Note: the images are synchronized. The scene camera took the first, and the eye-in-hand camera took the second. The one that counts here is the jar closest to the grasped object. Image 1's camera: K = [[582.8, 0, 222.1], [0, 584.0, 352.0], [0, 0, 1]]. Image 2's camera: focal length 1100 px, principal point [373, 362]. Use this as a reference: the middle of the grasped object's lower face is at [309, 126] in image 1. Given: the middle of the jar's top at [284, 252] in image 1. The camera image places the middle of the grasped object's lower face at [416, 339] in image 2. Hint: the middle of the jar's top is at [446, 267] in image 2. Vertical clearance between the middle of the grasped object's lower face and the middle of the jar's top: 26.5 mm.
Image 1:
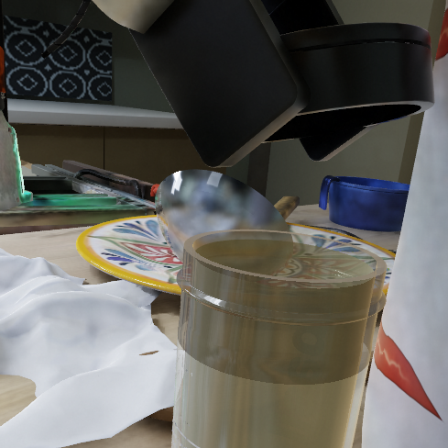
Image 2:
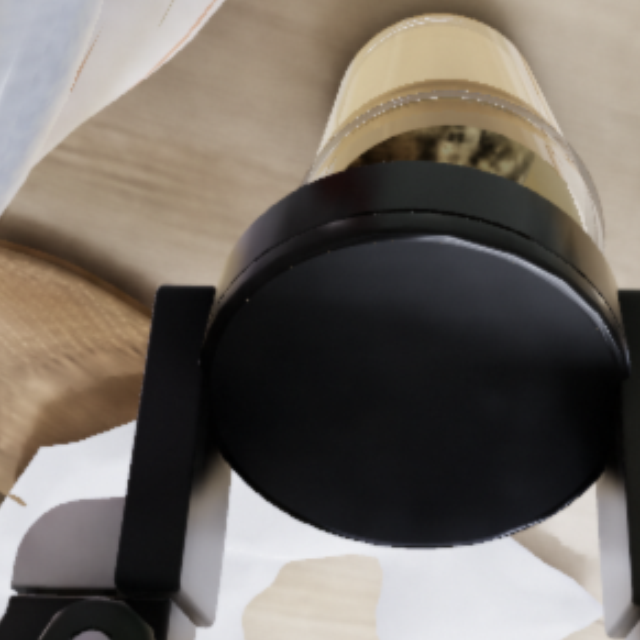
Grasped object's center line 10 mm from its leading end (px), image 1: [304, 76]
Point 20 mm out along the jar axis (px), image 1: [296, 159]
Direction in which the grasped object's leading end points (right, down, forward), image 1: [0.13, 0.96, 0.25]
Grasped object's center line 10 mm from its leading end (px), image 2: [412, 392]
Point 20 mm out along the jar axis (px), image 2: [449, 320]
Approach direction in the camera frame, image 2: [0.04, -0.42, 0.91]
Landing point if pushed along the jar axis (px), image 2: [417, 265]
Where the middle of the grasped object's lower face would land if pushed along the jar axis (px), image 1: [292, 249]

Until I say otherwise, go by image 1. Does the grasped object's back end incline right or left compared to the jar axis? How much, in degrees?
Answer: Left, 13°

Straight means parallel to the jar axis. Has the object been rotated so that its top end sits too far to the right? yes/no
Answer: no

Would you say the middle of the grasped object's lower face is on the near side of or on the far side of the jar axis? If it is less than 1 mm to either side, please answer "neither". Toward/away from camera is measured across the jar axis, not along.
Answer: Far side

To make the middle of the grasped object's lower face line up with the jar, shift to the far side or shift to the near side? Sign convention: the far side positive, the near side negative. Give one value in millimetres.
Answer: -3.9

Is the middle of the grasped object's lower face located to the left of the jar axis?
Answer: No

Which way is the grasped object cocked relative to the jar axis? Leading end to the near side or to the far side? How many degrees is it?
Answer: Near side, 8°

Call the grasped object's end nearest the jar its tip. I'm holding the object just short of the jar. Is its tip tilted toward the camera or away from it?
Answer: Toward the camera.

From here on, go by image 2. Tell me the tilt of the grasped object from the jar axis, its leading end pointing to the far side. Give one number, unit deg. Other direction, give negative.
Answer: -15

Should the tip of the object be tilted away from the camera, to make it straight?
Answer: Yes
